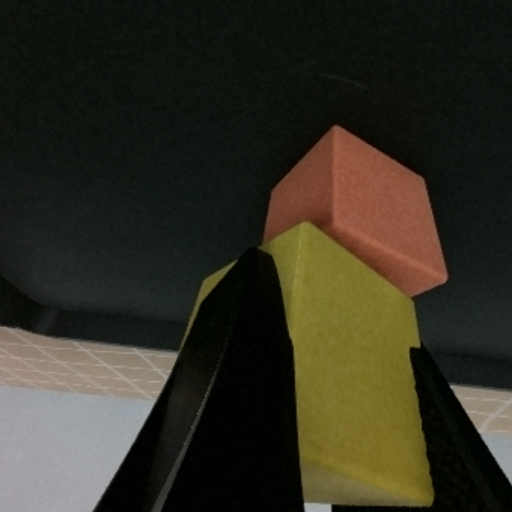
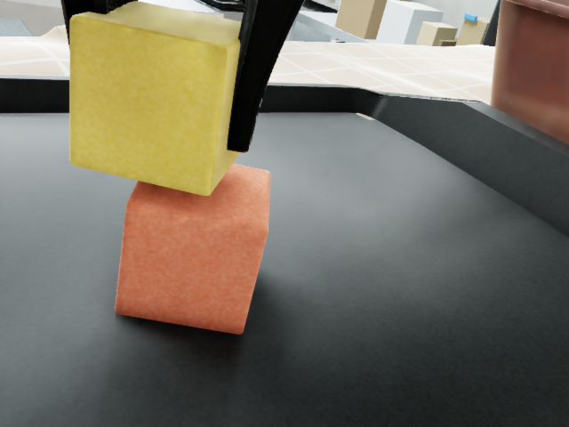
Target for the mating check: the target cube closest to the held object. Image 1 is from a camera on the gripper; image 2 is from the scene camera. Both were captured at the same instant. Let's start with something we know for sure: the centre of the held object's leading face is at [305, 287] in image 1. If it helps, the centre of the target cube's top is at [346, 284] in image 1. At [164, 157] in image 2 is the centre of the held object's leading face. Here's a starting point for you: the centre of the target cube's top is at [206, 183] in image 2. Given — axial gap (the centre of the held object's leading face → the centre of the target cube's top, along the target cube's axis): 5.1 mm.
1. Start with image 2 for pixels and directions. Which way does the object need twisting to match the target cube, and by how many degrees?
Counterclockwise, 10°

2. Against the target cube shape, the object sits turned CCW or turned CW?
CW

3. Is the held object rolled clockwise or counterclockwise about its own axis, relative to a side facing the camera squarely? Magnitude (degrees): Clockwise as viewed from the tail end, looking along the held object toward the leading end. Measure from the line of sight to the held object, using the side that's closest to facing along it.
19° clockwise

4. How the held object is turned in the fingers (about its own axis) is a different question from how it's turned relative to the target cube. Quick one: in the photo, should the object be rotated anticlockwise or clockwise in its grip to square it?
It should be rotated anticlockwise in its grip.

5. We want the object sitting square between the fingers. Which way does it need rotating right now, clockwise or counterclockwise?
It needs rotating counterclockwise, by 9°.

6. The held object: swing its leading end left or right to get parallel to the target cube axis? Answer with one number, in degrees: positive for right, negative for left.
-3

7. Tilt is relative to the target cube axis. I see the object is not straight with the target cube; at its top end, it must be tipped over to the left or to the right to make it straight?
It must be tipped to the right.

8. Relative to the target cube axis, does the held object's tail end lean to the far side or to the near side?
Far side

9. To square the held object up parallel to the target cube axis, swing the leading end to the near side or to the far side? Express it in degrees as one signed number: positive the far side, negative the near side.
2
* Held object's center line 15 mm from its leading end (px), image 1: [298, 355]
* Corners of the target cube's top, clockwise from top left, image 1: [253, 284], [334, 223], [451, 283], [353, 325]
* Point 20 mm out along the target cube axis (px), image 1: [347, 371]
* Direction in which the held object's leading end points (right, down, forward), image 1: [0.13, -0.66, 0.74]
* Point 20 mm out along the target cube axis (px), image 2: [218, 112]
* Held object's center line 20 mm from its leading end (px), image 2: [170, 81]
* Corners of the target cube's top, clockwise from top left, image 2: [154, 145], [271, 169], [268, 228], [125, 201]
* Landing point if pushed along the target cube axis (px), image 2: [162, 175]
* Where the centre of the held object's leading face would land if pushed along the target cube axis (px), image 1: [306, 267]

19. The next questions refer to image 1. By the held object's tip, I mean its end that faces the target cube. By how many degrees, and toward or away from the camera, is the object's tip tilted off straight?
3 degrees, away from the camera.

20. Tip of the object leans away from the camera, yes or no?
Yes
